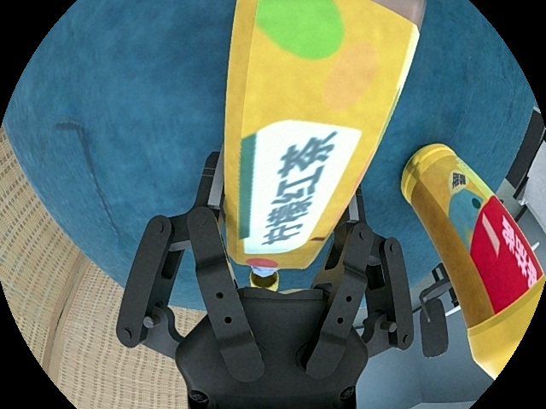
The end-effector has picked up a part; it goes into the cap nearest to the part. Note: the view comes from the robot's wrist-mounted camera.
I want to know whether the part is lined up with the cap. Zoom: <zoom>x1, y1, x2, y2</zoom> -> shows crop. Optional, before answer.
<zoom>210, 210, 320, 320</zoom>
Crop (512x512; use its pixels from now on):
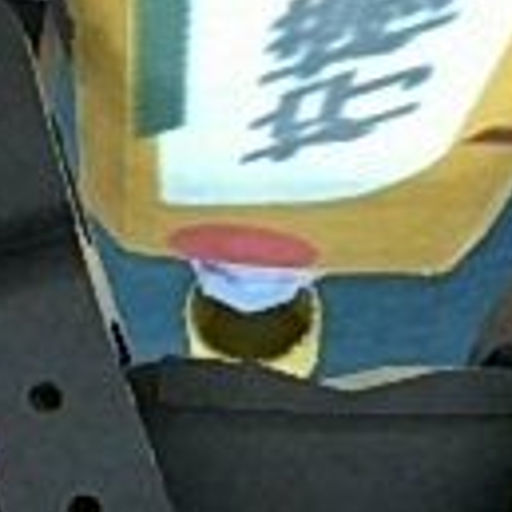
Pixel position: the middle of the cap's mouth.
(252, 307)
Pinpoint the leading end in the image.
(249, 258)
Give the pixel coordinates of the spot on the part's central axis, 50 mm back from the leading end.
(286, 110)
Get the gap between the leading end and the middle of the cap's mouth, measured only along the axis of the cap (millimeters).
21.3 mm
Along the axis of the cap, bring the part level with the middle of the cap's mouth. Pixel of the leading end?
(253, 305)
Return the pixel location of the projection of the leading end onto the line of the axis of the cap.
(248, 260)
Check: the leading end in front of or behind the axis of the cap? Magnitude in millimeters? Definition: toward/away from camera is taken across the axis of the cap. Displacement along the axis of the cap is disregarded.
behind, 0.6 mm
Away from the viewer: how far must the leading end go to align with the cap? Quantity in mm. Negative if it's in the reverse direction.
-0.6
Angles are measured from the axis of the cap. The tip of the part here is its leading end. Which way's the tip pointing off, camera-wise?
Away from the camera.
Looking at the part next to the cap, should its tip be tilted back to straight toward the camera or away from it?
Its tip should be tilted back toward the camera.
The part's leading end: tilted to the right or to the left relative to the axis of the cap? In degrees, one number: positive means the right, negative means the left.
-8
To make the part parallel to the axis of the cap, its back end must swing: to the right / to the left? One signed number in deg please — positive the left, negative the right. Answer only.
+8
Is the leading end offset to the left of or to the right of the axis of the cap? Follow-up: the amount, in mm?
right, 0.3 mm
